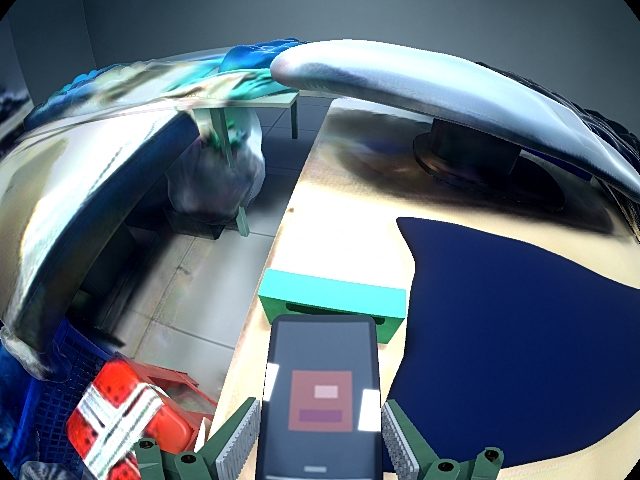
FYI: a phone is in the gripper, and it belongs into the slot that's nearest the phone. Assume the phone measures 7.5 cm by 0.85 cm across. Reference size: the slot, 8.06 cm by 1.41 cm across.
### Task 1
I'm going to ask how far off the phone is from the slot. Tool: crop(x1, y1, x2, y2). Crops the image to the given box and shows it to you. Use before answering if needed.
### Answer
crop(110, 130, 460, 480)
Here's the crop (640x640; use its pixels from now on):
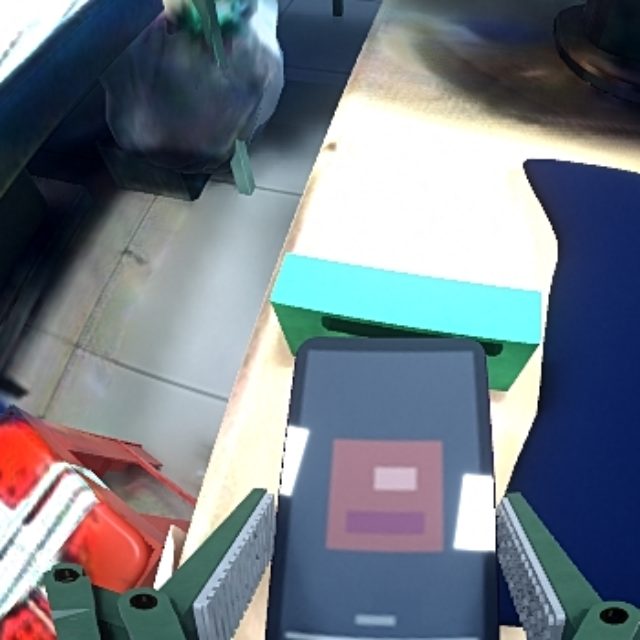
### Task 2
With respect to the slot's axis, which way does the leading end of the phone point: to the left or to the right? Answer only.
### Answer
left
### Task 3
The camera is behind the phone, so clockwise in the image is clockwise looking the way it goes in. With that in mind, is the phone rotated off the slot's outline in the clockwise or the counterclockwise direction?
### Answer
It's rotated off in the counterclockwise direction.
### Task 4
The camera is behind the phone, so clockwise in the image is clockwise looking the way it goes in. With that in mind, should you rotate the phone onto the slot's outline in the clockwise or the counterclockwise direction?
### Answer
Rotate it in the clockwise direction.
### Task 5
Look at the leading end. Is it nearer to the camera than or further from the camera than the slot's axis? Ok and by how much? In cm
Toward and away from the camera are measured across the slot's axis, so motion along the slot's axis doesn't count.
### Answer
nearer, 1.5 cm
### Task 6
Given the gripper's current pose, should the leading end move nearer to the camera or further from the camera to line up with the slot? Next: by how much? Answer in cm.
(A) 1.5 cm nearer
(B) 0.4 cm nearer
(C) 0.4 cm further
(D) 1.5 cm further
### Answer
D
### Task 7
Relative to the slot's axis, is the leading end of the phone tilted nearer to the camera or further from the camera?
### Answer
further
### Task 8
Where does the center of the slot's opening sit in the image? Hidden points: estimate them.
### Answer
[411, 338]
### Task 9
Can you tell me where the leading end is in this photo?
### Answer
[390, 339]
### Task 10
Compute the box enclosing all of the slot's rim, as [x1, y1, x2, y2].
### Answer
[319, 315, 505, 357]
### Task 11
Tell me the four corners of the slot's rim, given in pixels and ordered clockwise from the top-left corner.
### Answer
[319, 315], [505, 344], [498, 357], [323, 329]
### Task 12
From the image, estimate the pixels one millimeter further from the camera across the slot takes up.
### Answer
1.0
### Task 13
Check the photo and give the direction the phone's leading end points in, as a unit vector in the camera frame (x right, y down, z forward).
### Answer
[0.03, -0.72, 0.69]
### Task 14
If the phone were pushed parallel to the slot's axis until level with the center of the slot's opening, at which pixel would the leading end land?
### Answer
[394, 320]
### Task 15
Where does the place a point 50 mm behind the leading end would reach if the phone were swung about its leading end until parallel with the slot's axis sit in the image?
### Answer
[366, 460]
